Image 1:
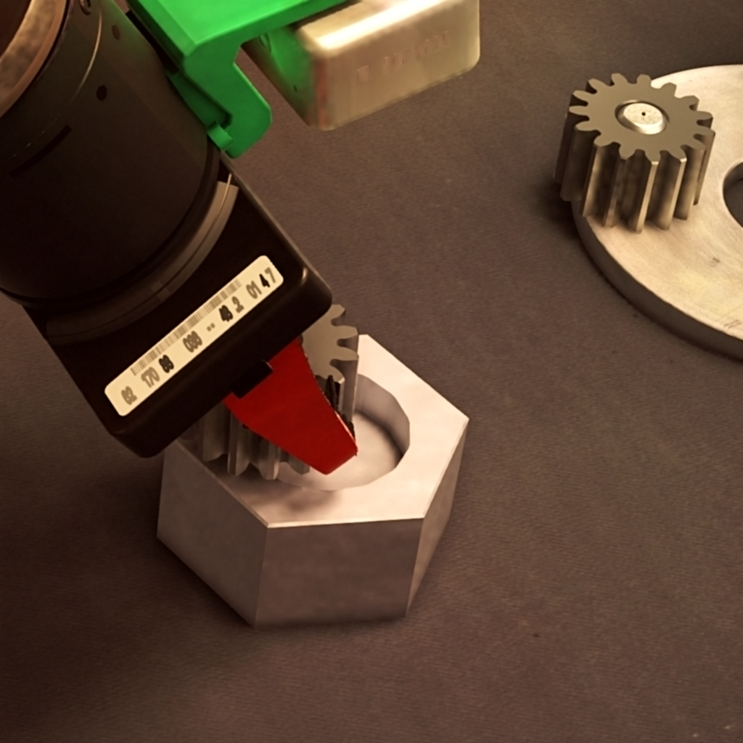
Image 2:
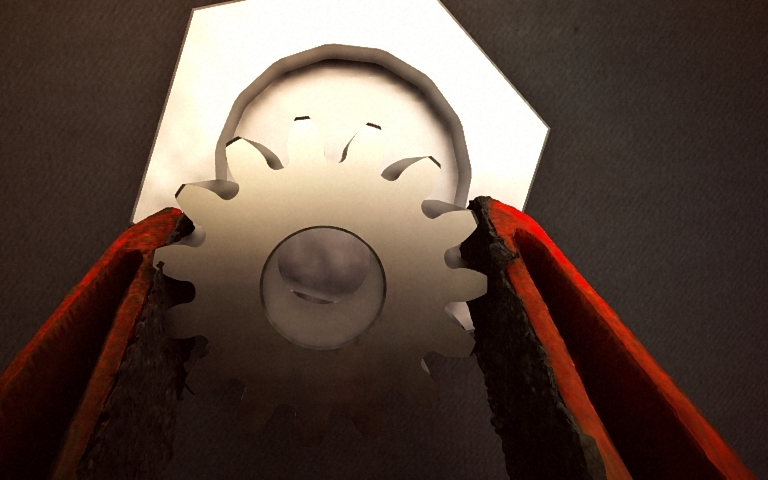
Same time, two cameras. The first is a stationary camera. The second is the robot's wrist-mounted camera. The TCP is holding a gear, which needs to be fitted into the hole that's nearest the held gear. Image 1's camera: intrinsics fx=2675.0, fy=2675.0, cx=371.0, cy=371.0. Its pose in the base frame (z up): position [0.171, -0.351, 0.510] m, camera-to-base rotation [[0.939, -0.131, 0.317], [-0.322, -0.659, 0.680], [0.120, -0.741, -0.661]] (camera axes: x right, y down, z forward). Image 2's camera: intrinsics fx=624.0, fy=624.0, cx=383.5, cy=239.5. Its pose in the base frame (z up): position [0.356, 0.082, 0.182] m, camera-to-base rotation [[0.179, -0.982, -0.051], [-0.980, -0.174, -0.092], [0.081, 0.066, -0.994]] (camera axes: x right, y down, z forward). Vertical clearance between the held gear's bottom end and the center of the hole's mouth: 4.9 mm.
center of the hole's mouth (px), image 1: [319, 425]
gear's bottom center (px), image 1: [263, 416]
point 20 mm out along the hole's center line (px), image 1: [329, 363]
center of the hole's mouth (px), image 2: [344, 174]
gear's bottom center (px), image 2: [324, 258]
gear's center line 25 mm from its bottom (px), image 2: [323, 288]
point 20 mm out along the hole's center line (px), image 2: [347, 168]
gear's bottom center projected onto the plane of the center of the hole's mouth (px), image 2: [324, 255]
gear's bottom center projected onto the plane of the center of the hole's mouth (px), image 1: [261, 430]
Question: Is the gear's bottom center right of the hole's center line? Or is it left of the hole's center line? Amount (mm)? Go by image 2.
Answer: left, 3.5 mm
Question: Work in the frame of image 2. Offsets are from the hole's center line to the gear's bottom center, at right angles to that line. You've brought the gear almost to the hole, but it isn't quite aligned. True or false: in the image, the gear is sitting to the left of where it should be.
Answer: True
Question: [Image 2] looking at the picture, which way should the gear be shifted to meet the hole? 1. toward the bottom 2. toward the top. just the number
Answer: 2
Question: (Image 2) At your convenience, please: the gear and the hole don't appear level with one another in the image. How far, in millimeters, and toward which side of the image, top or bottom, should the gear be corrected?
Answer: Toward the top, 14.0 mm
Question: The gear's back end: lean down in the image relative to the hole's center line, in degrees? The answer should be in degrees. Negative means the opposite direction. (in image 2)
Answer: 3.0
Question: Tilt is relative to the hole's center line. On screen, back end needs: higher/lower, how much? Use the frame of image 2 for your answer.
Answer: Higher, 3.0°
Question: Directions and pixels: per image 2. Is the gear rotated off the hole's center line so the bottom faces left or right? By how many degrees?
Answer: left, 0.6°
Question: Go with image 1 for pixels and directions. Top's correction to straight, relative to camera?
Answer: 2.2° away from the camera.
